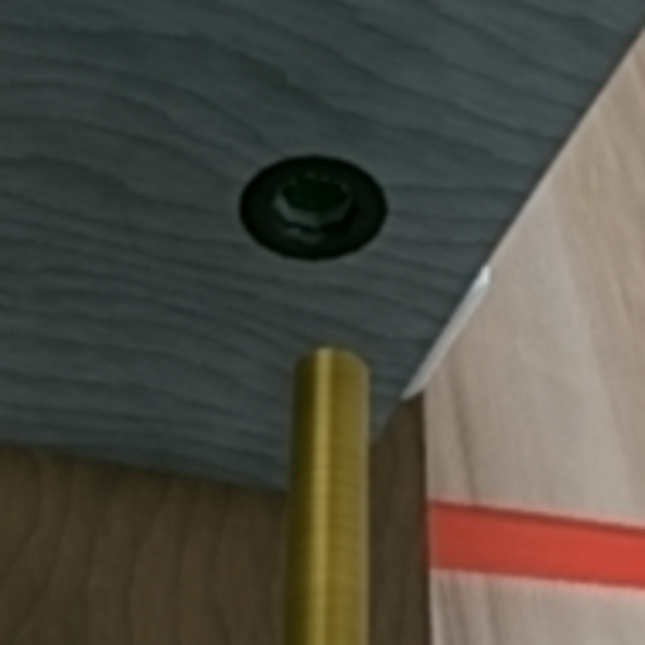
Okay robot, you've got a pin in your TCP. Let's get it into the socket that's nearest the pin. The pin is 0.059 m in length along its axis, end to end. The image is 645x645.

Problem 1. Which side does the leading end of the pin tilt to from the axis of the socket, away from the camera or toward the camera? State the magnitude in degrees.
away, 0.2 deg
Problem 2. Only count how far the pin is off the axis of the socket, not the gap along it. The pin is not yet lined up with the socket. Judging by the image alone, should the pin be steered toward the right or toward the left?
Toward the left
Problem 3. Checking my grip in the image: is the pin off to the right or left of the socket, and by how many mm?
Right, 3 mm
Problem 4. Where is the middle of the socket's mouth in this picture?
(313, 209)
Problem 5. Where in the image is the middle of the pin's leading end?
(330, 369)
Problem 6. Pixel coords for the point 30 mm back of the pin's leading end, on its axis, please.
(324, 607)
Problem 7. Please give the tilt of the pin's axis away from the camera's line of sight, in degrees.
49.7 deg
